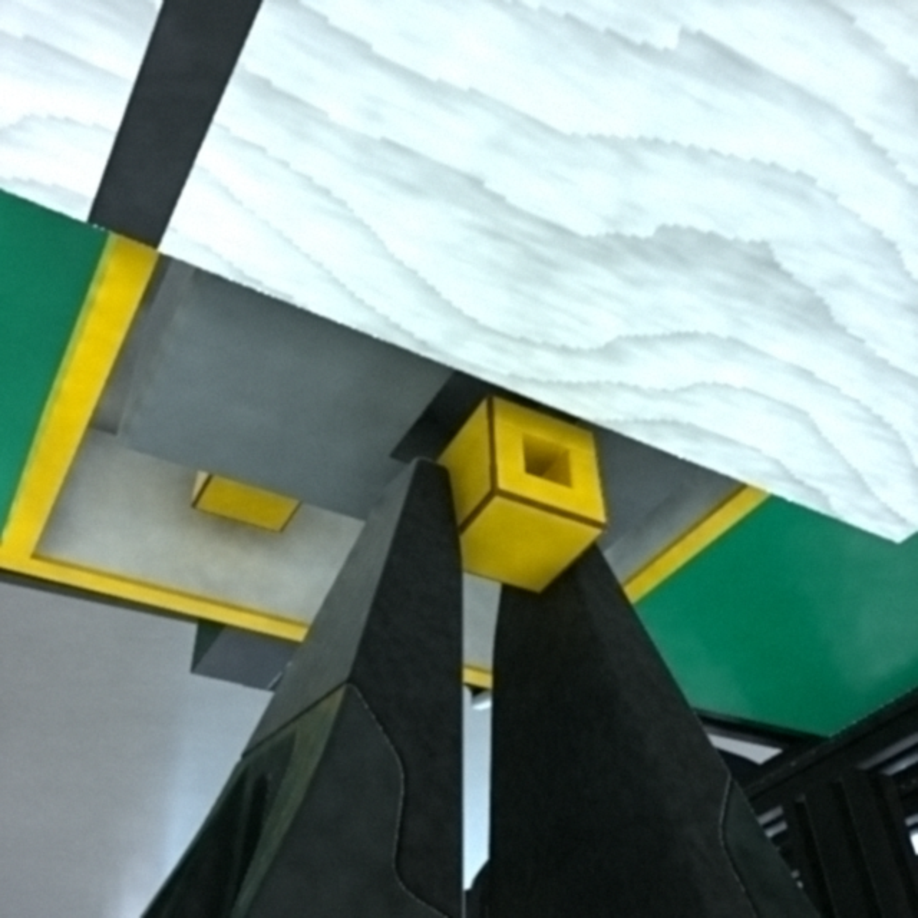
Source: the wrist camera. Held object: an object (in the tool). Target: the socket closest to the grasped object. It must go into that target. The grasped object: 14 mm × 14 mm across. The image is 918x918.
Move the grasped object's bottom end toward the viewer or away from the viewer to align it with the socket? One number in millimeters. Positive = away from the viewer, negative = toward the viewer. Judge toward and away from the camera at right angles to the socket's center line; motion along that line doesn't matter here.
1.8
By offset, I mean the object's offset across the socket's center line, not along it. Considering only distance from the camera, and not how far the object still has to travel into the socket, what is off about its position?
It is too close to the camera
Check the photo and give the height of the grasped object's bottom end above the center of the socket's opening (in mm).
3.8 mm
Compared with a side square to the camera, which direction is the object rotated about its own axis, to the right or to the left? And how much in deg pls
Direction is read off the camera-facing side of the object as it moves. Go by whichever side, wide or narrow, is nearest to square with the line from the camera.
right, 33°
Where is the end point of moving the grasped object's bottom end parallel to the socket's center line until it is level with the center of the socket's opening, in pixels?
(509, 424)
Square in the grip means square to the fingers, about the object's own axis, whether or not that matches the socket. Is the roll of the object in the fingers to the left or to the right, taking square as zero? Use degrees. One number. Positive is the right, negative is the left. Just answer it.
-2
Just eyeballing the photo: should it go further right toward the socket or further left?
It should go further left.
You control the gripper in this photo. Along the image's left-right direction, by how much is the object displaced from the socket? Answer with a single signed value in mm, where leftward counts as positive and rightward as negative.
-3.3 mm
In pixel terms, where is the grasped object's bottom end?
(512, 448)
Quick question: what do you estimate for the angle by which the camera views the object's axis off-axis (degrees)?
48°
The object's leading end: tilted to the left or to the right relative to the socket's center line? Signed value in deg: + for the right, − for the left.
1
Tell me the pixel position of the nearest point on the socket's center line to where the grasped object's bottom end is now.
(484, 461)
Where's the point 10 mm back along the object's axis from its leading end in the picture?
(516, 517)
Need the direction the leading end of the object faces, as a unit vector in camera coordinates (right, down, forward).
[-0.02, -0.75, 0.66]
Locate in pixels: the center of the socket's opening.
(483, 437)
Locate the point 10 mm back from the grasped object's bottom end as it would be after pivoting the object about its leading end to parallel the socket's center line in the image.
(518, 517)
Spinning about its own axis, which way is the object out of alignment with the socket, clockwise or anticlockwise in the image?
It's out anticlockwise.
